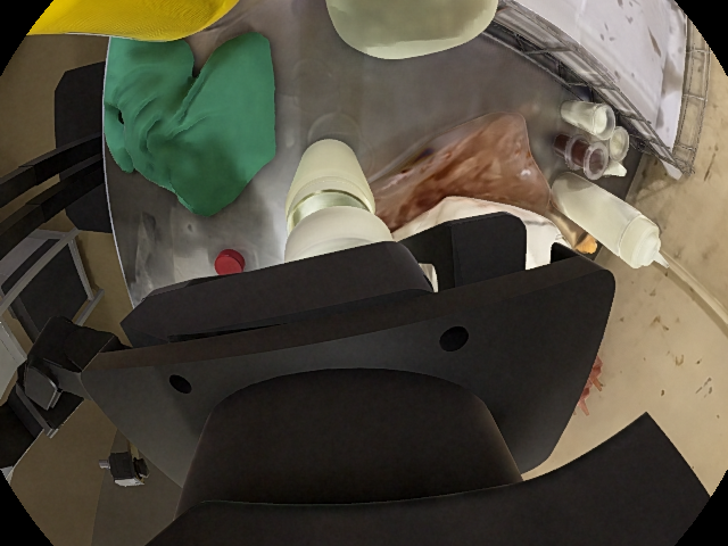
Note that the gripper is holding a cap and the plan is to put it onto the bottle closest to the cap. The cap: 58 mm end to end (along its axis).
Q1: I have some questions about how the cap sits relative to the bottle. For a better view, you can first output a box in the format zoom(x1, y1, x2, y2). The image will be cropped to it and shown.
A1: zoom(220, 170, 420, 370)
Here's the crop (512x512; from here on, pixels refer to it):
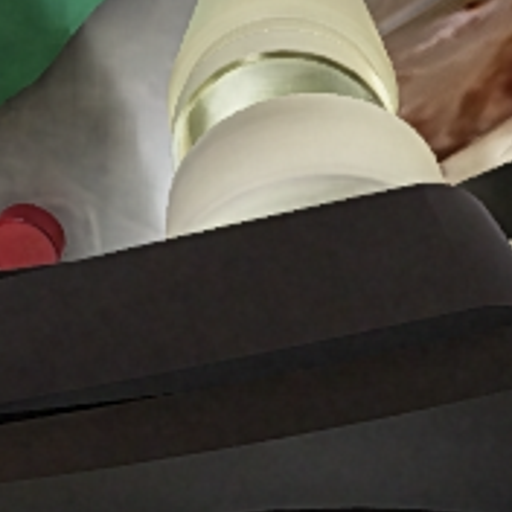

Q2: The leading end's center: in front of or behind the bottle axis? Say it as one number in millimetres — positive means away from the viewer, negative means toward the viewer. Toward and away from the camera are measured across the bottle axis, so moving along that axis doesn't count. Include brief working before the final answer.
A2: Leading end at [307, 215], bottle at [284, 158]
Gap along the axis ≈ 20.9 mm
Pushed straight on, it lands at [302, 165]
Its miss has a component of 8.1 px away from the viewer
Scale that way ≈ 4.07 px/mm
Offset = 8.1 / 4.07 = 2.0 mm
So: 2.0

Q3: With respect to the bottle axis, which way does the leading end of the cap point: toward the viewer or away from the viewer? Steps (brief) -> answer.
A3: If it were straight, the cap would be seen about 32° from end-on
It's seen about 39° from end-on
Its back end leans 39 - 32 = 7° away from the viewer, so its leading end points toward the viewer
So: toward

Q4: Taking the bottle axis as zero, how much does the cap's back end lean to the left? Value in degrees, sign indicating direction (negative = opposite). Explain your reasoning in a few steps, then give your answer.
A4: Leading end at [307, 215]
10 mm back along its center line: [311, 248]
If it were straight, that would be at [309, 243]
The difference has a component of 1.5 px to the right
At about 5.46 px/mm, that's 1.5 / 5.46 = 0.3 mm
Its back end leans asin(0.3 / 10) = 2° that way, so its leading end points to the left
So: -2

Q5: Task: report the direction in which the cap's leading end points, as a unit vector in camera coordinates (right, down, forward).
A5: [-0.14, -0.67, 0.73]
